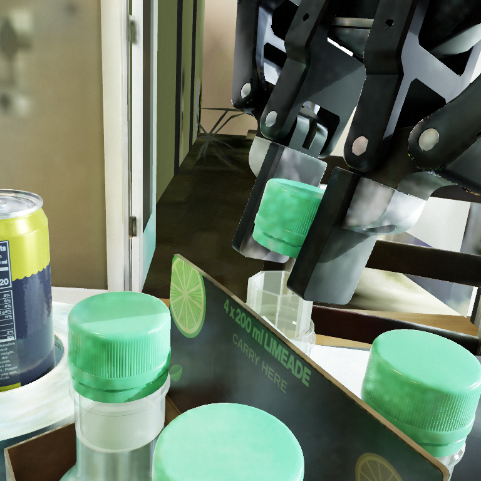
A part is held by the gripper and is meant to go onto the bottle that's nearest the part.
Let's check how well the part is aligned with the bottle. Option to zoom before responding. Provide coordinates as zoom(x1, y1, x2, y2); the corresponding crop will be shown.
zoom(190, 160, 380, 350)
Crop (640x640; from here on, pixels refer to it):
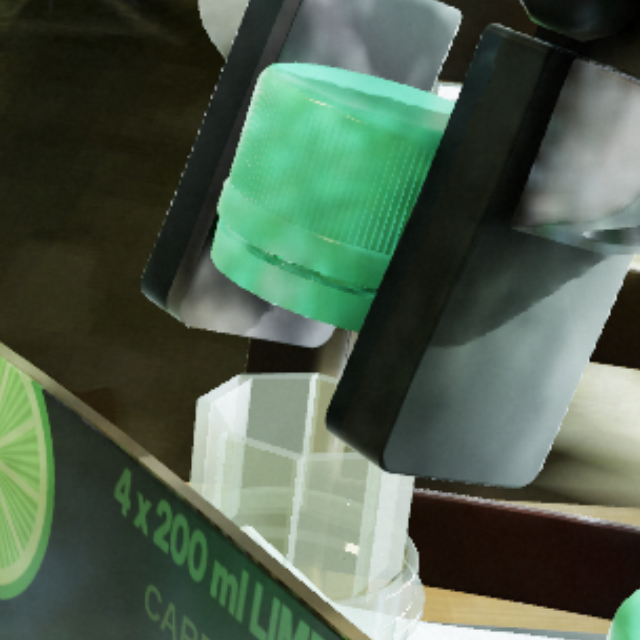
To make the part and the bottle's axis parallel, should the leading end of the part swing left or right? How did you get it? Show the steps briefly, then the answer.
Leading end at (339, 289)
10 mm back along its center line: (370, 188)
If it were straight, that would be at (351, 186)
The difference has a component of 19.3 px right
At about 11.02 px/mm, that's 19.3 / 11.02 = 1.8 mm
Its rear end leans asin(1.8 / 10) = 10° that way, so its leading end points left
Answer: right
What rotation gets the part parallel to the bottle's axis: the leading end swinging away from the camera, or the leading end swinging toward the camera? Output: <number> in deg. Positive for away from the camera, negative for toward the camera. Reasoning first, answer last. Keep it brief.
Leading end at (339, 289)
10 mm back along its center line: (370, 188)
If it were straight, that would be at (351, 186)
The difference has a component of 2.1 px away from the camera
At about 2.98 px/mm, that's 2.1 / 2.98 = 0.7 mm
Its rear end leans asin(0.7 / 10) = 4° that way, so its leading end points toward the camera
Answer: 4
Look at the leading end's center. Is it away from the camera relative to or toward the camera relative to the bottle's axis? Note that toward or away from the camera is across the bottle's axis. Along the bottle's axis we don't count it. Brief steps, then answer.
Leading end at (339, 289), bottle at (308, 414)
Gap along the axis ≈ 11.3 mm
Pushed straight on, it lands at (326, 400)
Its miss has a component of 15.7 px away from the camera
Scale that way ≈ 4.21 px/mm
Offset = 15.7 / 4.21 = 3.7 mm
Answer: away
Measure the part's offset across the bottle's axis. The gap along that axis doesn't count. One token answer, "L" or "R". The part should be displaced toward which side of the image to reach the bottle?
L
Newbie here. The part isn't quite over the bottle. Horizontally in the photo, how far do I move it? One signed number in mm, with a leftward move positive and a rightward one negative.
+1.6 mm
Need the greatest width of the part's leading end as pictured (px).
270 px
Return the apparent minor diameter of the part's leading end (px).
70 px
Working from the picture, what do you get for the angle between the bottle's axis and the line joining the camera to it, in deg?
66°
